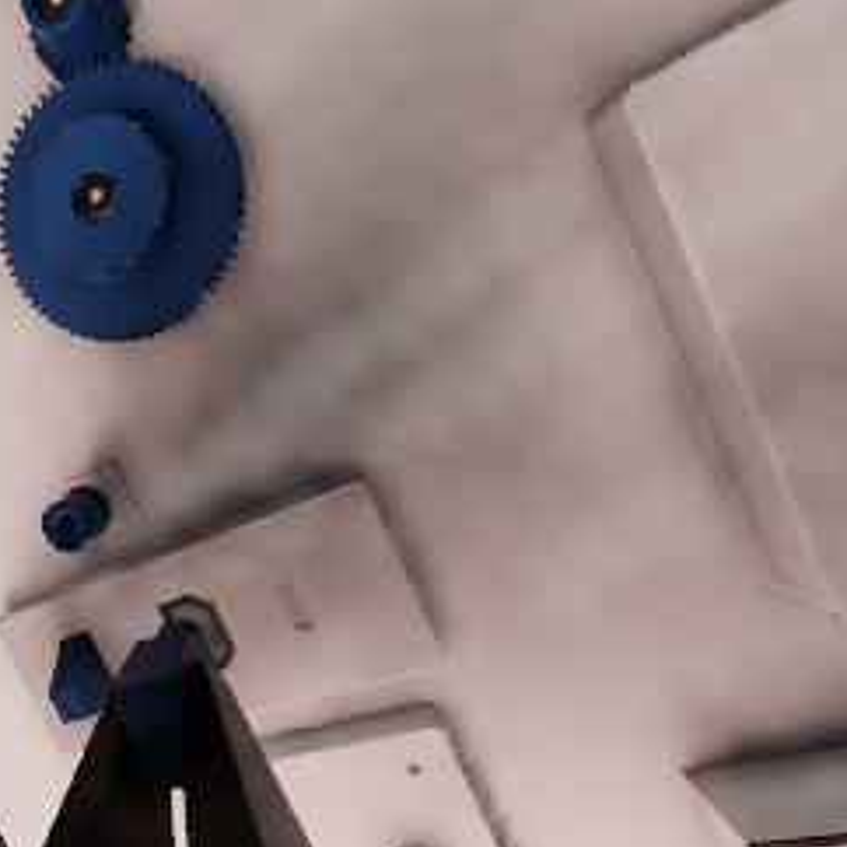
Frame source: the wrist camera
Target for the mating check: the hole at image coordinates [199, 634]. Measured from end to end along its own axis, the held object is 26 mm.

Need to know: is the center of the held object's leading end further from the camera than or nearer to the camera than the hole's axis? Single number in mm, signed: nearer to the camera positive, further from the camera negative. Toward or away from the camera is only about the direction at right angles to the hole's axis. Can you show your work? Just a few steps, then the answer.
Leading end at (192,653), hole at (199,634)
Gap along the axis ≈ 28.4 mm
Pushed straight in, it lands at (212,596)
Its miss has a component of 40.7 px nearer to the camera
Scale that way ≈ 3.28 px/mm
Offset = 40.7 / 3.28 = 12.4 mm
=> 12.4

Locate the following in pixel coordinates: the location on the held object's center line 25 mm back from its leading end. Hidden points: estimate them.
(163,731)

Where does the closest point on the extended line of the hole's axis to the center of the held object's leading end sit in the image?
(177,698)
